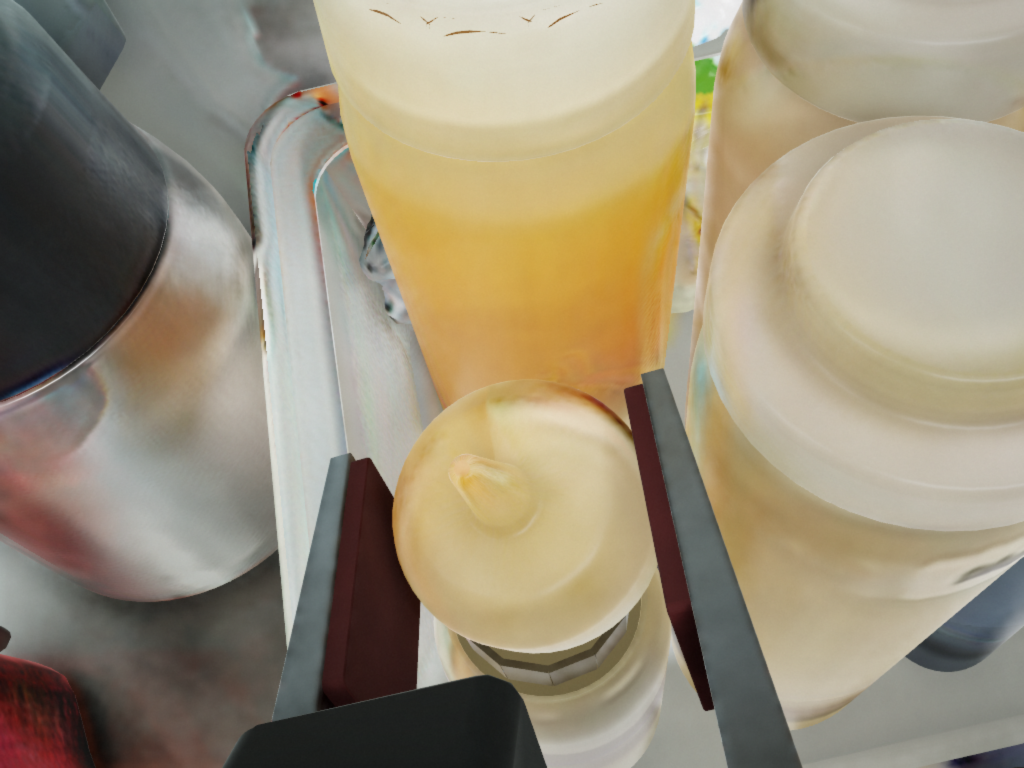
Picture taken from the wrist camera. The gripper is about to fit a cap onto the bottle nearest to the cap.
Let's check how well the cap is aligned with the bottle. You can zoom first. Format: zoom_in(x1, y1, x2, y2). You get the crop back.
zoom_in(220, 258, 730, 768)
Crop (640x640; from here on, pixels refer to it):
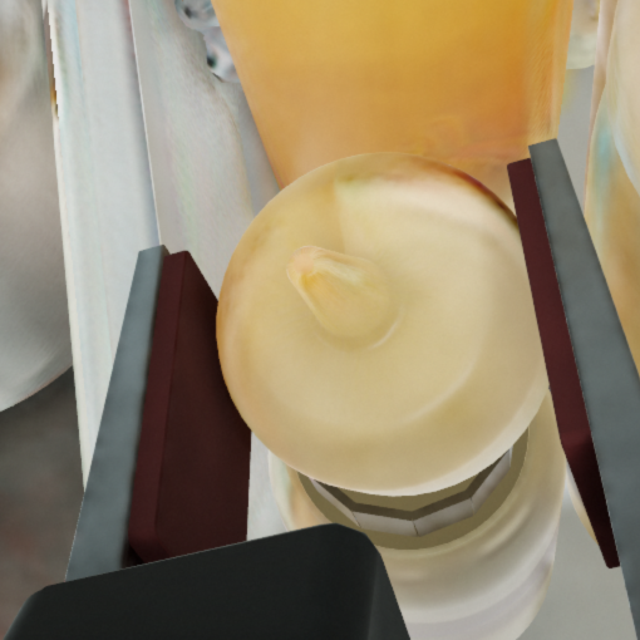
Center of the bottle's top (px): [400, 402]
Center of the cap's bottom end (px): [399, 331]
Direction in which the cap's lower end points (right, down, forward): [0.26, 0.30, 0.92]
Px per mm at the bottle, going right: 6.3
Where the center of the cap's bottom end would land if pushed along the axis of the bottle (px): [419, 405]
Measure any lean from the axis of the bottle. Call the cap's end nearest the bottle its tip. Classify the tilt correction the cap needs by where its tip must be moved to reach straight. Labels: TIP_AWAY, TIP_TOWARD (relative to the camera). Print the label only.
TIP_TOWARD
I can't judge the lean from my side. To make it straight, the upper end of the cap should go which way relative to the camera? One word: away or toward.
away
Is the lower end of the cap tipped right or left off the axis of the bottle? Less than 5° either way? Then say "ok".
Right
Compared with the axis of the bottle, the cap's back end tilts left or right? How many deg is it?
10.9° left
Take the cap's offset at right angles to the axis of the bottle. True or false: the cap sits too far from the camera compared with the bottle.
False
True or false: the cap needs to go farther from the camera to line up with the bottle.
True
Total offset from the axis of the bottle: 3.1 mm
